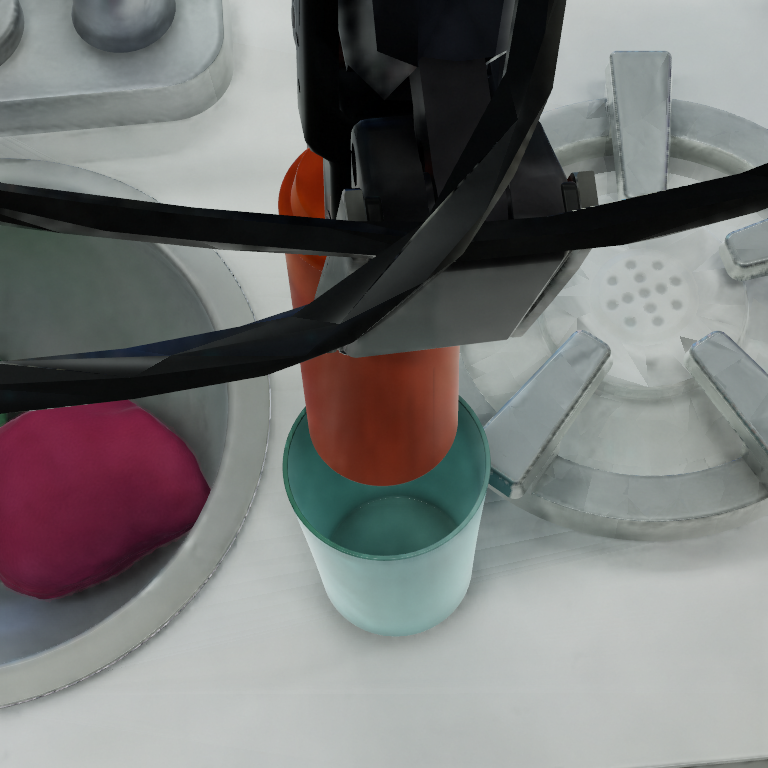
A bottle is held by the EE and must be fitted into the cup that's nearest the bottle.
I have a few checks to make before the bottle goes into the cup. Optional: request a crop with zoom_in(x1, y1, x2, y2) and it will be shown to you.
zoom_in(220, 190, 690, 660)
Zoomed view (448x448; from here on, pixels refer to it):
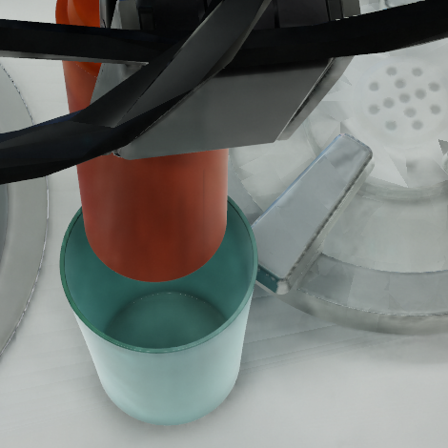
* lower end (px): [155, 221]
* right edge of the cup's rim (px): [252, 250]
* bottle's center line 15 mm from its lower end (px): [153, 189]
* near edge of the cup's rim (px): [167, 348]
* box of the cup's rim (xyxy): [63, 174, 253, 347]
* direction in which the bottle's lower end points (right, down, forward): [0.03, 0.51, 0.86]
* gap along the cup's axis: 4.0 mm
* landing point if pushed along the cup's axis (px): [156, 228]
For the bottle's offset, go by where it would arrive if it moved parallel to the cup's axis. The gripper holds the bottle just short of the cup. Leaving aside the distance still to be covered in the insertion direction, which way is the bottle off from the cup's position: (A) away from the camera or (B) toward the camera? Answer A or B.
A
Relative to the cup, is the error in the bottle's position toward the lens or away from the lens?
Away from the lens
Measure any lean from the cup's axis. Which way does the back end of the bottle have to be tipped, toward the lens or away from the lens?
Toward the lens
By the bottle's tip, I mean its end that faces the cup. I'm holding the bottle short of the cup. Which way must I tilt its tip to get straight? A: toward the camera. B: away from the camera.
B
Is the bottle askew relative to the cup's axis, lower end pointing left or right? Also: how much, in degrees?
1° left
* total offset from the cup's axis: 7.9 mm
